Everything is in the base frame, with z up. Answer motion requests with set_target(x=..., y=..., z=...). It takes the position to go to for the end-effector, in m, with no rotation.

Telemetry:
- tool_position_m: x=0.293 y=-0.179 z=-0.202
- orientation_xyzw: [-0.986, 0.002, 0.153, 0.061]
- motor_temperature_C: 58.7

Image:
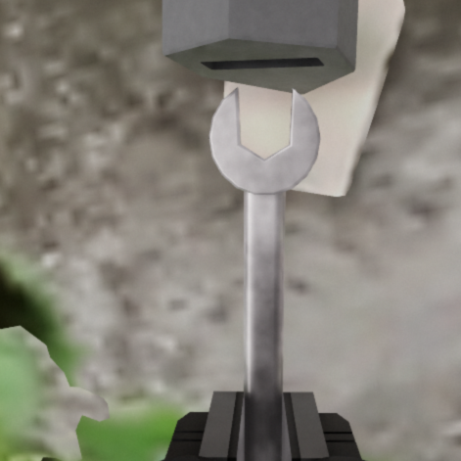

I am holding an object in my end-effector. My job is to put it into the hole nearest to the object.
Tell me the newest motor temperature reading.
58.7 C
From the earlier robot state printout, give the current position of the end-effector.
x=0.293 y=-0.179 z=-0.202
